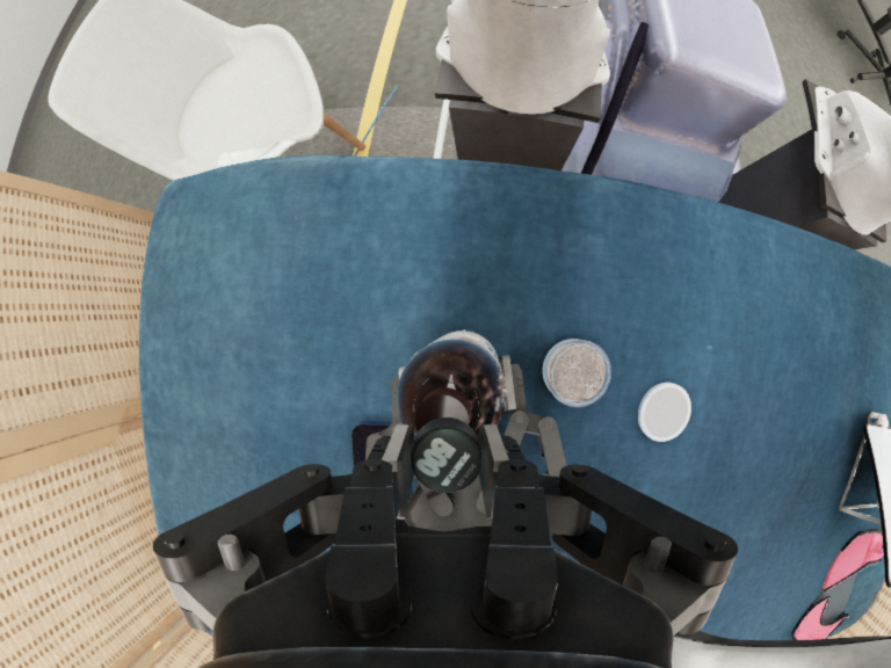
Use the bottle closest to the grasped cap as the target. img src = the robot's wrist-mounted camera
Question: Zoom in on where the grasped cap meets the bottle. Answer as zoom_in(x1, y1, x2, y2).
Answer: zoom_in(350, 330, 520, 500)
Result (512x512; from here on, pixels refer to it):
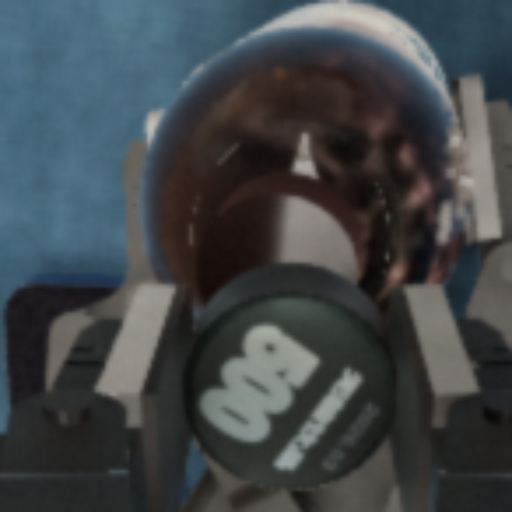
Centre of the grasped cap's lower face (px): (290, 356)
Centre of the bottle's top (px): (275, 273)
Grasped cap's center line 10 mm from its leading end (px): (290, 382)
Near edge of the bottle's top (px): (301, 197)
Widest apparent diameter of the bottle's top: 164 px
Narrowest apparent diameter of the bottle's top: 155 px
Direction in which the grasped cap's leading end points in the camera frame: [0.01, -0.05, 1.00]
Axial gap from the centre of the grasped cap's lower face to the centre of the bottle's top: 9.1 mm
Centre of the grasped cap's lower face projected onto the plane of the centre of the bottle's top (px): (296, 336)
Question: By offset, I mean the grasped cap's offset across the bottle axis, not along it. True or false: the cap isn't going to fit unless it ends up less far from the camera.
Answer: True
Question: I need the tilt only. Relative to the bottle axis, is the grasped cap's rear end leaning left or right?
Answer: Right
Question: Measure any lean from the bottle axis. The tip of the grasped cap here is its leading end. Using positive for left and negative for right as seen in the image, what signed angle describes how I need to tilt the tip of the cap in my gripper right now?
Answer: -5°
